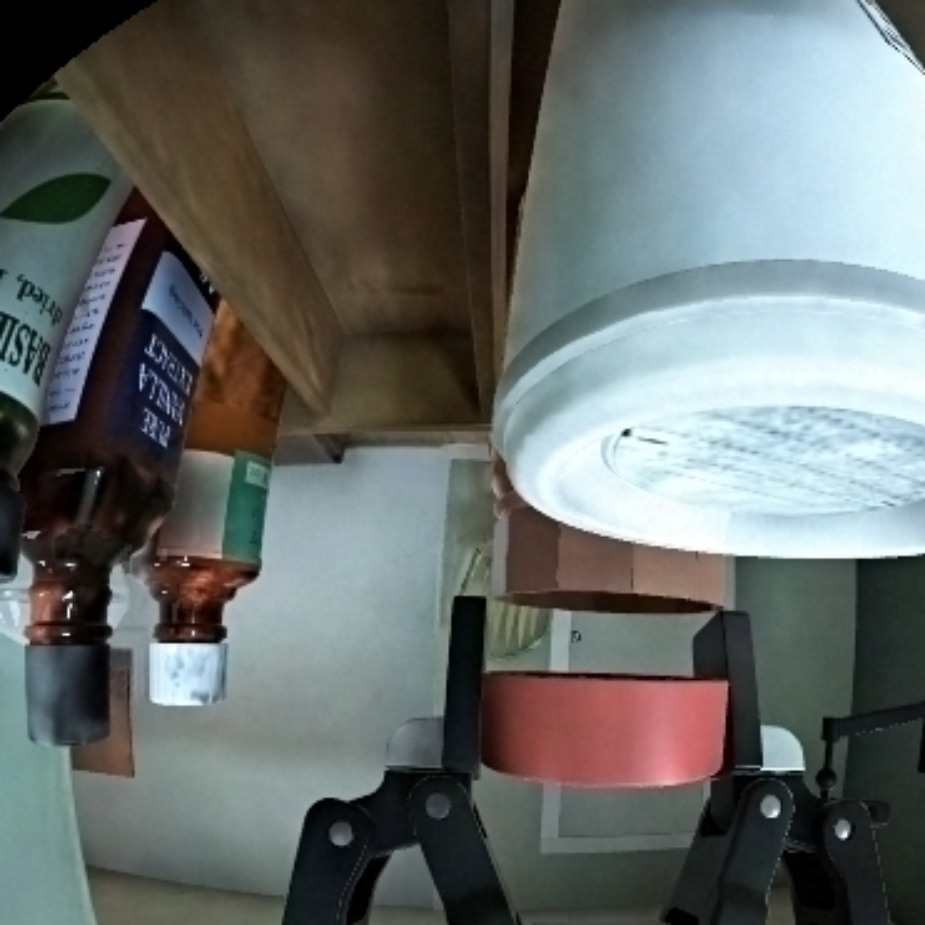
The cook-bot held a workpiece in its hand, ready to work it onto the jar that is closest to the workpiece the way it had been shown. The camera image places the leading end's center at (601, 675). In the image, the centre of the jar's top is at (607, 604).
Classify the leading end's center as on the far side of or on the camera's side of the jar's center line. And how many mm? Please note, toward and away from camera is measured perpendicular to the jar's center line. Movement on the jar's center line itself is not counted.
Can't tell exactly from this view: probably between 15.0 mm to the camera's side and 9.0 mm to the far side. A closer look or another angle would help.

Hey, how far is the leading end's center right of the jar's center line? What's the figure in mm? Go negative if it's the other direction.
-0.6

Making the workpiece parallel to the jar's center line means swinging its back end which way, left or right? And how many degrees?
left, 1°

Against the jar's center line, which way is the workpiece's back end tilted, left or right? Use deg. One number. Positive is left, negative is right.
-1

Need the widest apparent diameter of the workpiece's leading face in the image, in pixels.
254 px

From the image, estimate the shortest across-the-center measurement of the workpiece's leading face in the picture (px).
6 px

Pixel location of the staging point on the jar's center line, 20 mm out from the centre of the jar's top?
(603, 697)

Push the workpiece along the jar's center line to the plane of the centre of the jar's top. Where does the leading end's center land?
(604, 606)
